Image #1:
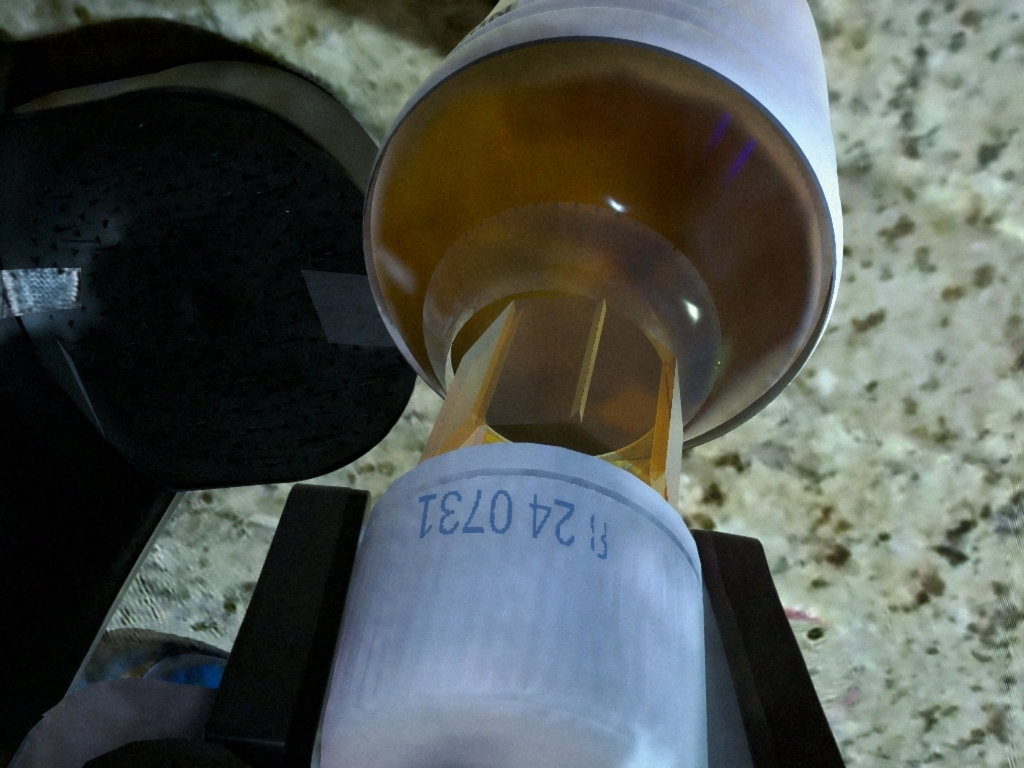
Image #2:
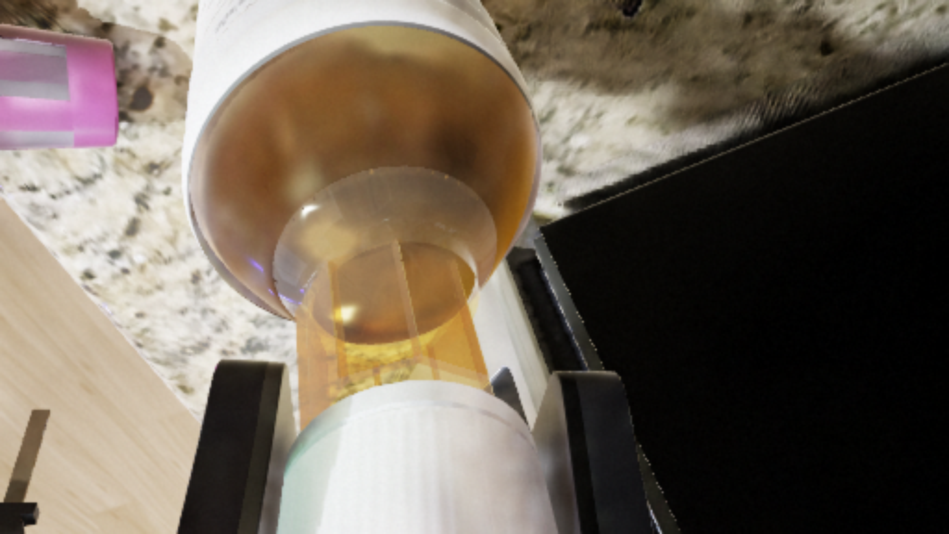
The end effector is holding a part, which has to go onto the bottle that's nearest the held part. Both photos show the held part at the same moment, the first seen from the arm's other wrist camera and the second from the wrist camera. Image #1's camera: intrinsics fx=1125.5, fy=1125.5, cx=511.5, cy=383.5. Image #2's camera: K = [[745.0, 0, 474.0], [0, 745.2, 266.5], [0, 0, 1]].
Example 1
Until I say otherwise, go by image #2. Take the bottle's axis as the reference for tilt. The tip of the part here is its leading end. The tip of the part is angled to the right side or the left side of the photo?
It is angled to the right side.
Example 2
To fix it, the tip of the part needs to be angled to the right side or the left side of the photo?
It needs to be angled to the left side.
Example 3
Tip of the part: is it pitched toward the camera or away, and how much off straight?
Away, 7.1°
